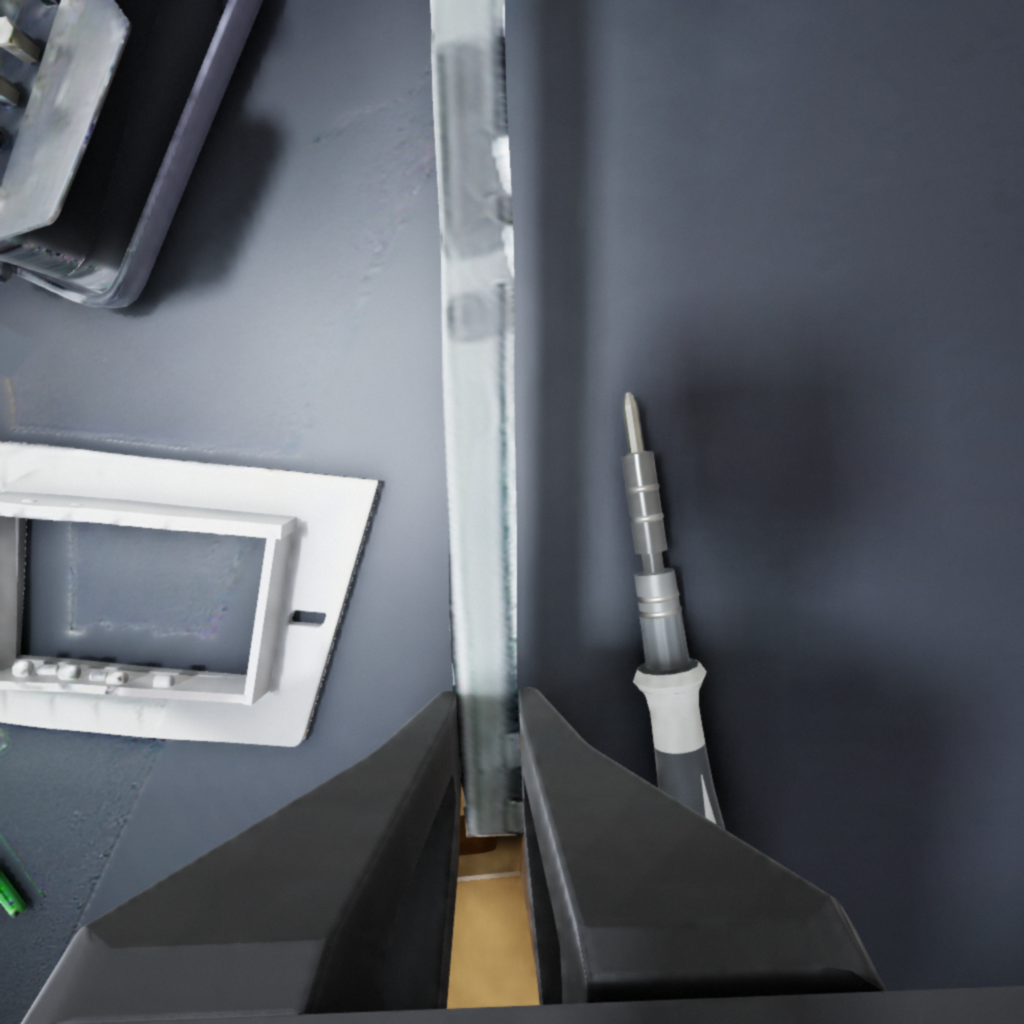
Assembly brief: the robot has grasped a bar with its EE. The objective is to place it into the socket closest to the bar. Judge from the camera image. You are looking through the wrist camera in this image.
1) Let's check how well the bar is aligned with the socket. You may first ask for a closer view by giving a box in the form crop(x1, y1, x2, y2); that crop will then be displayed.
crop(300, 550, 630, 880)
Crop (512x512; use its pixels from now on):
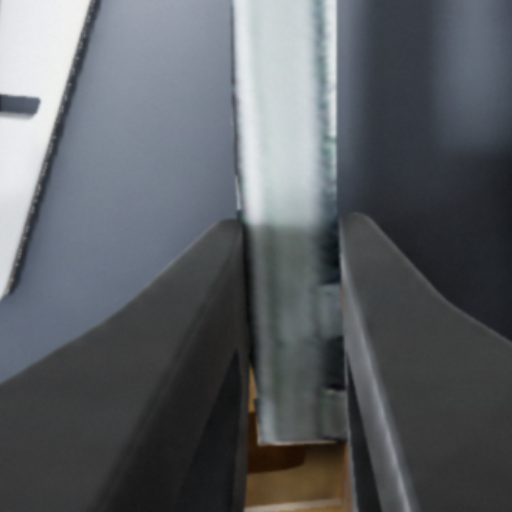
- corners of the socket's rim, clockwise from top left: [212, 415], [313, 404], [303, 468], [190, 480]
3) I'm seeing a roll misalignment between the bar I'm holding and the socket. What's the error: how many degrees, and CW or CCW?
6° CCW
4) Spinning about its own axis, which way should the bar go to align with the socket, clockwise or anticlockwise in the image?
It should go clockwise.
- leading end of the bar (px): [301, 418]
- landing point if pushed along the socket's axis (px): [304, 433]
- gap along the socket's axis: 1.8 mm
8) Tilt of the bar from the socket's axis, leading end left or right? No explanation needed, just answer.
left
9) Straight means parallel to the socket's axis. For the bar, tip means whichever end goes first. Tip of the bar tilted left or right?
Left
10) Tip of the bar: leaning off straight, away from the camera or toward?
Away
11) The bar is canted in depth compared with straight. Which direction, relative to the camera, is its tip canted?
Away from the camera
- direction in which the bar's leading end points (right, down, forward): [0.03, 0.99, 0.15]
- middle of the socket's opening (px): [255, 440]
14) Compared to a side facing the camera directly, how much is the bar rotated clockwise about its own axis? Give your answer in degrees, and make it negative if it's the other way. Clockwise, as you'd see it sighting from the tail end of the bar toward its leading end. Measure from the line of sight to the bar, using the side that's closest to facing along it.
1
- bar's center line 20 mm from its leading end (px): [295, 254]
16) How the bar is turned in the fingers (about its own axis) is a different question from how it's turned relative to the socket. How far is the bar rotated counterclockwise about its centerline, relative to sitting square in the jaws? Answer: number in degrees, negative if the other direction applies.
2
